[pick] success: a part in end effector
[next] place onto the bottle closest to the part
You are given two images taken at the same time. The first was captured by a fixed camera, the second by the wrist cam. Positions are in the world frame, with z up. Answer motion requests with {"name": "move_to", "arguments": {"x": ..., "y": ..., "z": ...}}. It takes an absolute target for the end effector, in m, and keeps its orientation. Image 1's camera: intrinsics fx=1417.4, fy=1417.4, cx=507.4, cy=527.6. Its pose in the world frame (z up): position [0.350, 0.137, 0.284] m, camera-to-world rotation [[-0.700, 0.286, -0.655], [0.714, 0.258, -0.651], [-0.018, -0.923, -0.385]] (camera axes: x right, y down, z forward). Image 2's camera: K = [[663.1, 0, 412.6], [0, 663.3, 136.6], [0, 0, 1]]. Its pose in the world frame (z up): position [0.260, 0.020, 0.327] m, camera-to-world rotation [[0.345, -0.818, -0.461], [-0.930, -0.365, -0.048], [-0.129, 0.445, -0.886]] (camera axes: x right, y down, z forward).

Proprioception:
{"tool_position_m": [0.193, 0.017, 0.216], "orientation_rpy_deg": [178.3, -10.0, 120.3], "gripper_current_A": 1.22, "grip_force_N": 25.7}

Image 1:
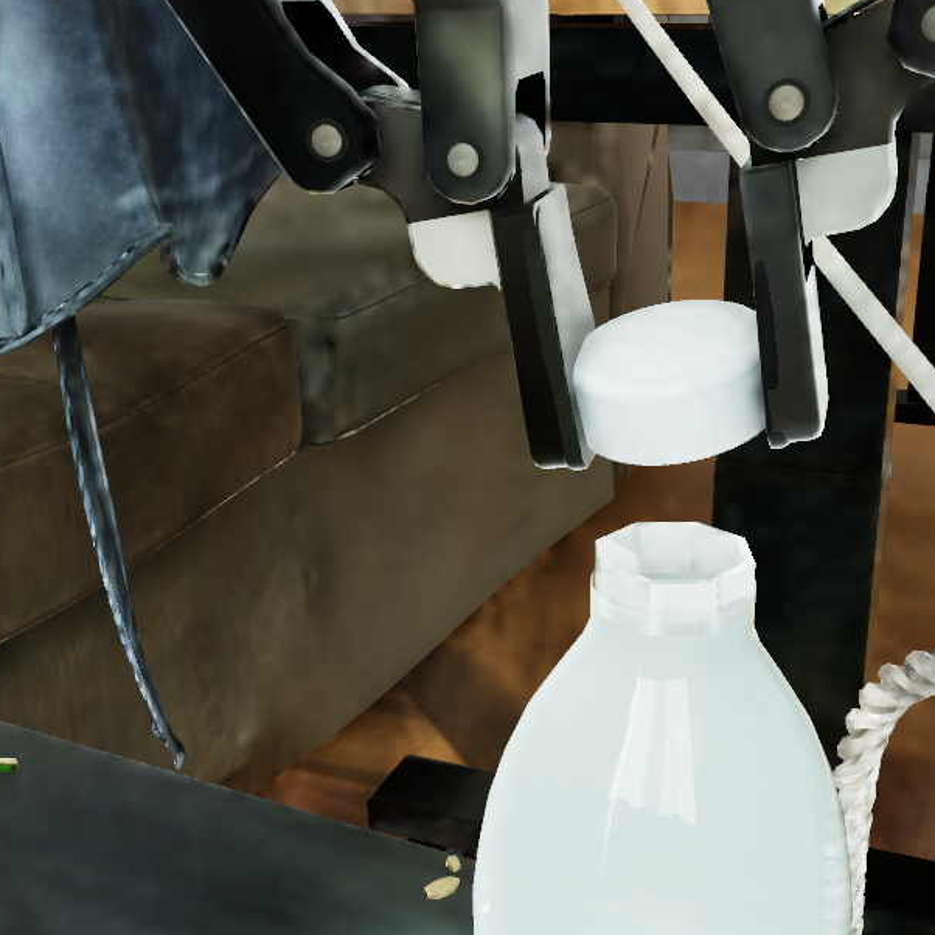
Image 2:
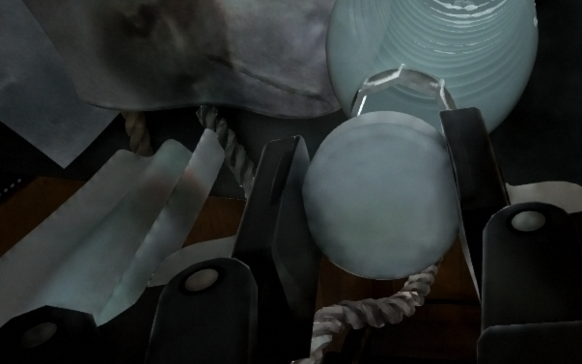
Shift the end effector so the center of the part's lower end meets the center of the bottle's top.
{"name": "move_to", "arguments": {"x": 0.194, "y": 0.018, "z": 0.195}}
